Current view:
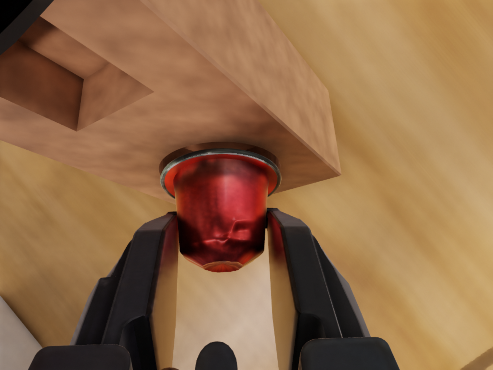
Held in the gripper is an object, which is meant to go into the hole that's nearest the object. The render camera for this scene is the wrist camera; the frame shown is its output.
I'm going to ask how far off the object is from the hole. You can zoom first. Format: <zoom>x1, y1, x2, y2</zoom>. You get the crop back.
<zoom>110, 80, 360, 330</zoom>
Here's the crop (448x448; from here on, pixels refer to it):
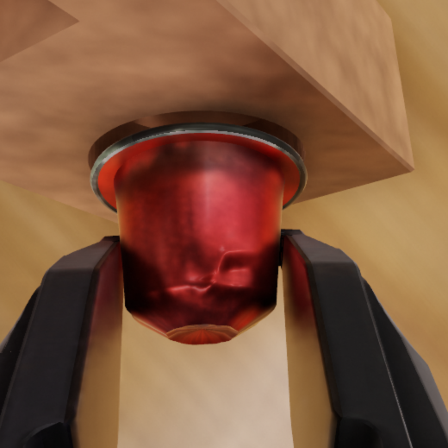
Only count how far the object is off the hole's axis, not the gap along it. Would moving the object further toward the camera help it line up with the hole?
No
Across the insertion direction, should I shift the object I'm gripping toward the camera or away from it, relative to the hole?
I should shift it away from the camera.
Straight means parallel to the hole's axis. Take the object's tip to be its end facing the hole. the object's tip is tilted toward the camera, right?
no
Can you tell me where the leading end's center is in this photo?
(199, 179)
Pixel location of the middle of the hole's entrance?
(197, 163)
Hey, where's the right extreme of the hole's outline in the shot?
(304, 160)
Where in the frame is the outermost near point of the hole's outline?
(196, 110)
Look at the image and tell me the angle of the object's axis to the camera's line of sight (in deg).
61.1
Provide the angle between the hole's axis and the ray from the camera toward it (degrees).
65.3
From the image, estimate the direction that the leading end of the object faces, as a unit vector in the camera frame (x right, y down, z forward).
[-0.05, -0.88, 0.47]
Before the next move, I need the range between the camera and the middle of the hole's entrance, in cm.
12.5 cm
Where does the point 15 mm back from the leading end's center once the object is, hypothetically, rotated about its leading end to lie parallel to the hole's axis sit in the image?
(202, 262)
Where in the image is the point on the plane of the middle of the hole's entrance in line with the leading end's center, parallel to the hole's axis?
(199, 155)
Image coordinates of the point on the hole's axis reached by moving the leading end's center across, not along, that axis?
(198, 186)
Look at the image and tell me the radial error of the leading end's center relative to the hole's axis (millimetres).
3
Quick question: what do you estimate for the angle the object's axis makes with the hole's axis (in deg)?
5.6
